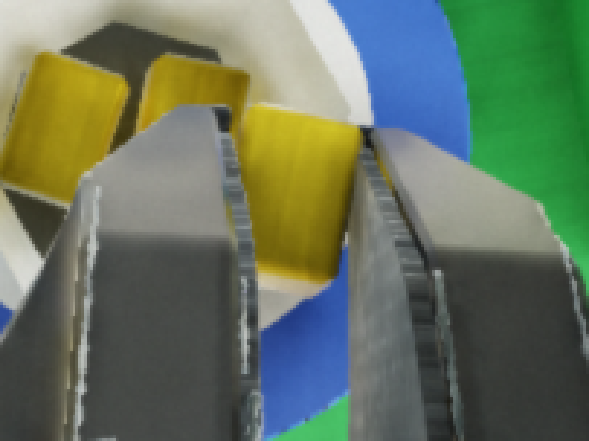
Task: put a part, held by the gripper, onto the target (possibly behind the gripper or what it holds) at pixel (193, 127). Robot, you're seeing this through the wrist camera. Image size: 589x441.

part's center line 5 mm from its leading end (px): (287, 198)
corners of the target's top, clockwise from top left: (155, 47), (256, 67), (231, 207), (129, 187)
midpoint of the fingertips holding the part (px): (288, 153)
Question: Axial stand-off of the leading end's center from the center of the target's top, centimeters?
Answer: Hard to tell from nearly end-on: about 1.00 to 2.40 cm. A side view would help.
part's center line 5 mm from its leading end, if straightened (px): (292, 209)
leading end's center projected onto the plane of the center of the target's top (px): (249, 221)
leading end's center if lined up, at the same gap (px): (216, 105)
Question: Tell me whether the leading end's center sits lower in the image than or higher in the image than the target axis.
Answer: lower
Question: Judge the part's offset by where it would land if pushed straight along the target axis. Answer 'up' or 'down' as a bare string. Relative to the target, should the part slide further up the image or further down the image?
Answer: up
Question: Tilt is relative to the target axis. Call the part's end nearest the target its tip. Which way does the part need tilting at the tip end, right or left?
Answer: Left
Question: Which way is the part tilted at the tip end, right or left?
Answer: Right
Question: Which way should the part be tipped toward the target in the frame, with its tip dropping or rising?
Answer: rising
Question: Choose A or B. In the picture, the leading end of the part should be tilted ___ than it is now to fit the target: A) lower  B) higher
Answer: B
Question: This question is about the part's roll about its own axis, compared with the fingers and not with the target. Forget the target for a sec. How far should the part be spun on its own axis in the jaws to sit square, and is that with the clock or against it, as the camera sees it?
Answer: 9.0 degrees against the clock
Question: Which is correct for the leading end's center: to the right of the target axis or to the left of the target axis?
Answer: right
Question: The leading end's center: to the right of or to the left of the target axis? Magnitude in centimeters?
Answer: right, 0.44 cm
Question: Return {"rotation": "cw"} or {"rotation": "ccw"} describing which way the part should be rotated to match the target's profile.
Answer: {"rotation": "ccw"}
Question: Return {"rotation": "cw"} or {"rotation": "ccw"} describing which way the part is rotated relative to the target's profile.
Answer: {"rotation": "cw"}
